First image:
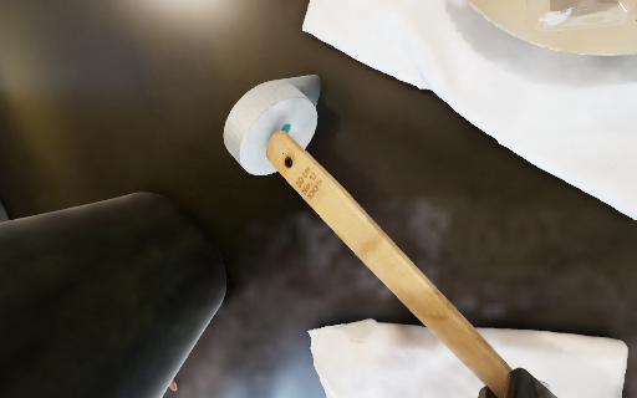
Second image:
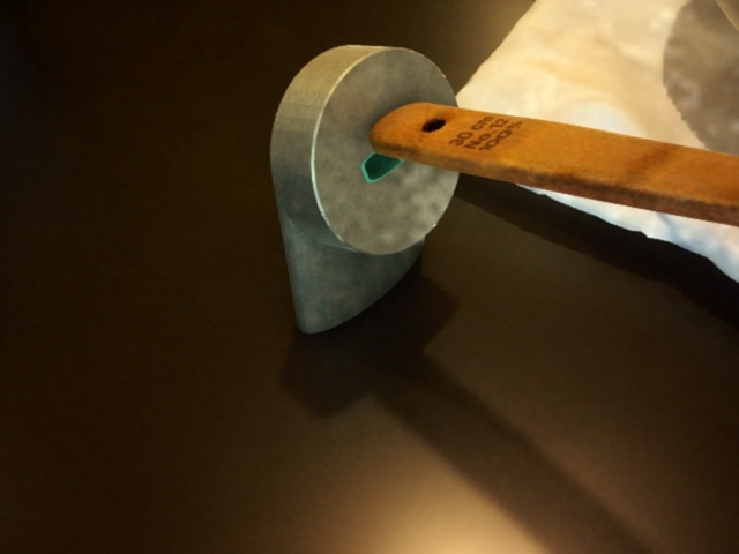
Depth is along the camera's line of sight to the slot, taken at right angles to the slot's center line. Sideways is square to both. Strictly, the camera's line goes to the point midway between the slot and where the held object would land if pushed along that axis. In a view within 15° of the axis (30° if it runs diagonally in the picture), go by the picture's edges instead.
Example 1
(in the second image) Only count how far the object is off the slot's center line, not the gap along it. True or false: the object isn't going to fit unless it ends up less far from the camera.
False
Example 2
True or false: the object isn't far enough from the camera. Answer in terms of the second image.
True
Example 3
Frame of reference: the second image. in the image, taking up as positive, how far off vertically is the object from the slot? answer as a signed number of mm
+8 mm
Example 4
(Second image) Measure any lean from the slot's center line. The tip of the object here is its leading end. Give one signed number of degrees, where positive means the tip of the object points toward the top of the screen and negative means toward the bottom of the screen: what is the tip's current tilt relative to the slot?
1.6
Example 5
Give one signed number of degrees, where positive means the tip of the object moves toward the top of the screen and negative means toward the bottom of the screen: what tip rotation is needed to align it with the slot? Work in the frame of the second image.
-1.6
